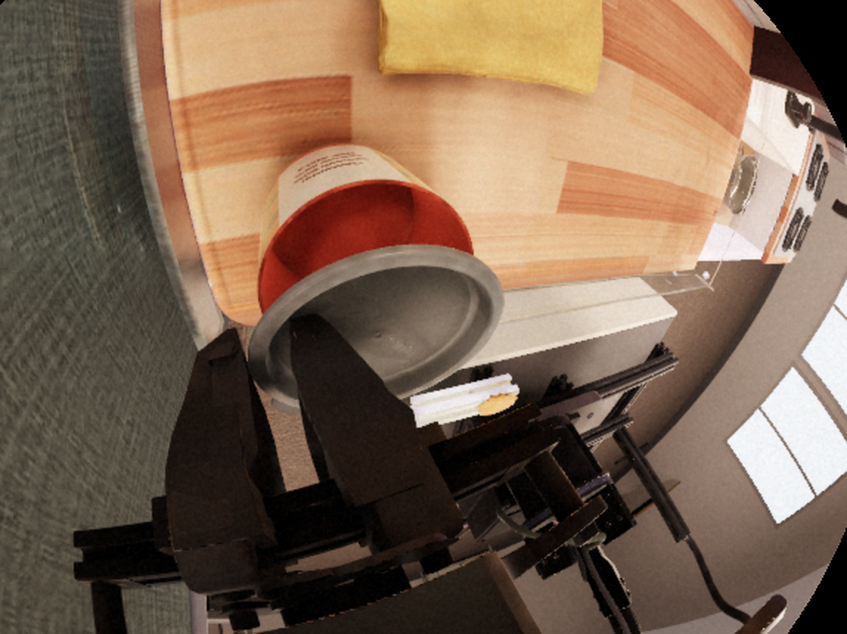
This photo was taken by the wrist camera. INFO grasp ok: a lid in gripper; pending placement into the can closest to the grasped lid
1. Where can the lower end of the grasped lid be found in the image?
(376,331)
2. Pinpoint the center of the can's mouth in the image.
(372,289)
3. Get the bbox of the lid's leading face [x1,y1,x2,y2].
[268, 248, 475, 385]
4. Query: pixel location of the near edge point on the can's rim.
(333,192)
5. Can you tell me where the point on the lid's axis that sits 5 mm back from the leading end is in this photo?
(382,347)
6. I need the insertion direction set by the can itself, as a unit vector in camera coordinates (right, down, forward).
[-0.26, -0.65, 0.71]
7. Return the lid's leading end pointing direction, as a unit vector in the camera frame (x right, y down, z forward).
[-0.27, -0.80, 0.54]
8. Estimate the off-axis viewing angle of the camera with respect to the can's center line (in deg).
37°
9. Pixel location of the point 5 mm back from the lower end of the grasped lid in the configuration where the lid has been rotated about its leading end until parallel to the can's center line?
(382,344)
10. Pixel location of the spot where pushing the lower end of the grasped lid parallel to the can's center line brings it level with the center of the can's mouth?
(365,303)
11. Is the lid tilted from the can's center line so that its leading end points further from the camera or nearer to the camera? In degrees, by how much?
Nearer, 13°
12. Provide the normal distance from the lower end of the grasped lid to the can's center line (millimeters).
4.8 mm
